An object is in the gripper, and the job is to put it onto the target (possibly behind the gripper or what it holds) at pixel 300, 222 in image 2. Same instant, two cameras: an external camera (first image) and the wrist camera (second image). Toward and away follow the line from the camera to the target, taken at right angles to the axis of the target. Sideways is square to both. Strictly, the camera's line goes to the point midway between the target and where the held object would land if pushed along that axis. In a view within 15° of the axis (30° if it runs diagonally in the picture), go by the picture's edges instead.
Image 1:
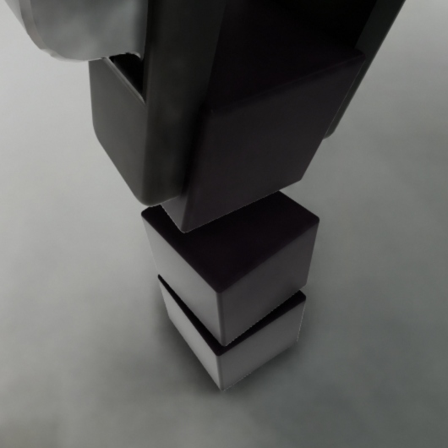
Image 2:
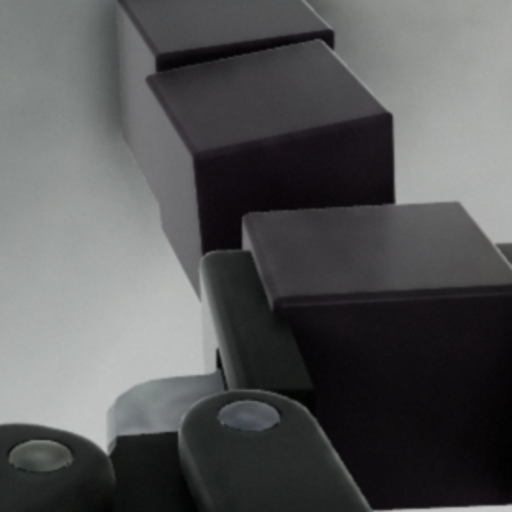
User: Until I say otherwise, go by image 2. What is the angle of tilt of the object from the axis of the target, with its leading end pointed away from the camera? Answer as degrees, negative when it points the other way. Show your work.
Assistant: If it were straight, the object would be seen about 39° from end-on
It's seen about 27° from end-on
Its rear end leans 39 - 27 = 12° nearer to the camera, so its leading end points further from the camera
Final answer: 12
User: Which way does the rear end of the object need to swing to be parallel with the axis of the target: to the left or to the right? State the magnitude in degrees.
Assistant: 4 degrees right
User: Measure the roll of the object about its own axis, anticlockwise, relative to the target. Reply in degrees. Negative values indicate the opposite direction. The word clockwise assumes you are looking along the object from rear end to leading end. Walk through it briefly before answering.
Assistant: Across its leading end, its midline runs from (242,309) to (458,298)
Matched to the target, that would run from (243,318) to (458,290)
So it's rolled about 5° clockwise
Final answer: -5
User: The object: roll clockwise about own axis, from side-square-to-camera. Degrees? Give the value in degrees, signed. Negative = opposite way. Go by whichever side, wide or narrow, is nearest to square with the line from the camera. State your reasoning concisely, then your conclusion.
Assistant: Across its leading end, its midline runs from (242,309) to (458,298)
Square to the camera, that would run from (252,347) to (451,259)
So it's rolled about 24° clockwise
Final answer: 24
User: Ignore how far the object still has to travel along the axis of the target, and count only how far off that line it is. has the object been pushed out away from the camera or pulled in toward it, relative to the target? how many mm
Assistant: pushed out away from the camera, 4.0 mm
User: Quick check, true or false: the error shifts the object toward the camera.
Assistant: False
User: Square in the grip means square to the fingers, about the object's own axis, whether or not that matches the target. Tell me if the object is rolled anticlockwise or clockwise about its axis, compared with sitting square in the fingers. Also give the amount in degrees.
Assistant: 1 degree anticlockwise
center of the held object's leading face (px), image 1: (201,160)
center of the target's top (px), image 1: (223,214)
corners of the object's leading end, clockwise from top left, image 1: (110,140), (215,102), (302,181), (182,236)
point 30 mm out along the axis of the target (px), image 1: (215,93)
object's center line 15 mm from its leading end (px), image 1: (216,95)
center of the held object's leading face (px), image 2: (350,304)
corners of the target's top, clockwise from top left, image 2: (193,155), (396,112), (400,285), (209,326)
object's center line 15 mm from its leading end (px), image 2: (377,360)
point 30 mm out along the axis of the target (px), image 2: (394,357)
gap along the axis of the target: 13.7 mm
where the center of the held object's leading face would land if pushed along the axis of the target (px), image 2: (310,246)
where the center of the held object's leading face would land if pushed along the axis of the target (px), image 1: (206,206)
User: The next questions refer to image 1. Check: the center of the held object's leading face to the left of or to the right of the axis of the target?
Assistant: left
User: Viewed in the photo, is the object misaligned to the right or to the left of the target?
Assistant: Left
